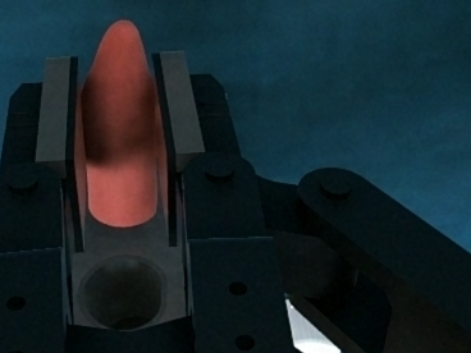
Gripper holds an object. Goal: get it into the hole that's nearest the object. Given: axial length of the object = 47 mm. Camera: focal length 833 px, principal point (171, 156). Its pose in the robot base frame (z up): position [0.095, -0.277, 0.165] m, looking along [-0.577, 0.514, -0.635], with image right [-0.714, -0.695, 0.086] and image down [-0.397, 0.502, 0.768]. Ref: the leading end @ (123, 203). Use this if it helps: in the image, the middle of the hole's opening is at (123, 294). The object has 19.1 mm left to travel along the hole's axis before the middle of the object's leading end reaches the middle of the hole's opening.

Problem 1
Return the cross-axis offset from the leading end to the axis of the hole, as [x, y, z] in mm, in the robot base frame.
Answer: [1.7, 1.9, 12.0]
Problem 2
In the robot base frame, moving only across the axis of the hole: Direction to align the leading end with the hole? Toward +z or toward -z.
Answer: +z
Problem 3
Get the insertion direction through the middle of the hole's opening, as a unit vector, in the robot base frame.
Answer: [-0.74, 0.68, 0.00]
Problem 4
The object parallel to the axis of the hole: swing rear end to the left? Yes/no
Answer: yes
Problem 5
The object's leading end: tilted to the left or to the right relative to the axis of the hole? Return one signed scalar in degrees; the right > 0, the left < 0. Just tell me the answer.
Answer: -6
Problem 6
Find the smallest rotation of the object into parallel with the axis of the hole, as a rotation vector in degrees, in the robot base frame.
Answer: [-8, -9, 5]
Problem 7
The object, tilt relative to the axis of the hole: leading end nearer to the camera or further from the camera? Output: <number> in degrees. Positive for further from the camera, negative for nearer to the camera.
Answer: -12
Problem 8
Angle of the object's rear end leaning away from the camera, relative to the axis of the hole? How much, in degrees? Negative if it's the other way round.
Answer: 12
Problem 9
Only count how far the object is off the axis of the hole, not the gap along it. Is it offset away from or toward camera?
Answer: Away
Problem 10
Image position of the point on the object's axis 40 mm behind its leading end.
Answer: (118, 49)
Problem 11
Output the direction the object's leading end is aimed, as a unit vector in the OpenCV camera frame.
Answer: [-0.01, 0.79, 0.61]
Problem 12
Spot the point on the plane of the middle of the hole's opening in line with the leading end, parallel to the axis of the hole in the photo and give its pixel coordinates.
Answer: (131, 249)
